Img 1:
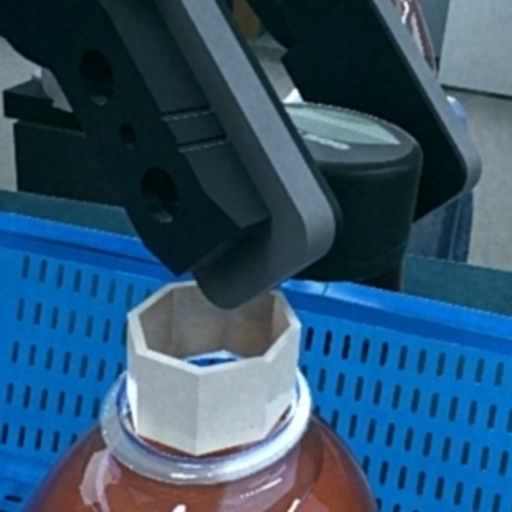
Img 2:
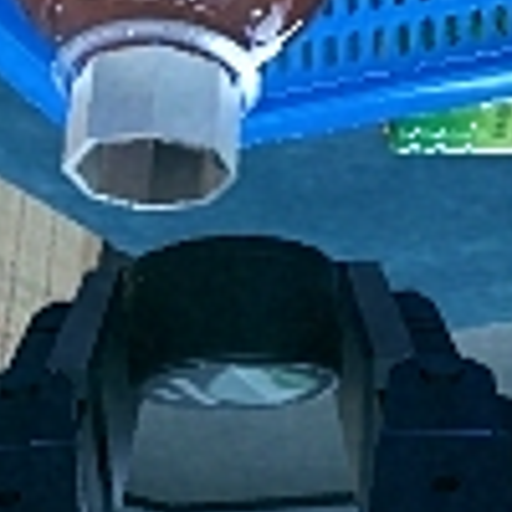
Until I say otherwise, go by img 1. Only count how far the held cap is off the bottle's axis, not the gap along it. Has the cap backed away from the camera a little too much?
Yes
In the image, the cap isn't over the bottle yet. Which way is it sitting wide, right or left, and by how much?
Right, 12.6 mm
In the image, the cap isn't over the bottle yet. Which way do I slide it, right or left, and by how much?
Left, 12.6 mm
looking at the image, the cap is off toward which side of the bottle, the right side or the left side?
the right side
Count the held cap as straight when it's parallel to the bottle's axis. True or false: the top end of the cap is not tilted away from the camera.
False
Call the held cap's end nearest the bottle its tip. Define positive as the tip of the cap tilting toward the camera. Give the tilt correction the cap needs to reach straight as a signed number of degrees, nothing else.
-2
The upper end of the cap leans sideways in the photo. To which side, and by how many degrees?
Right, 3°
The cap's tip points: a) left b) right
a
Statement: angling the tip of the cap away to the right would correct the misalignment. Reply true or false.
true
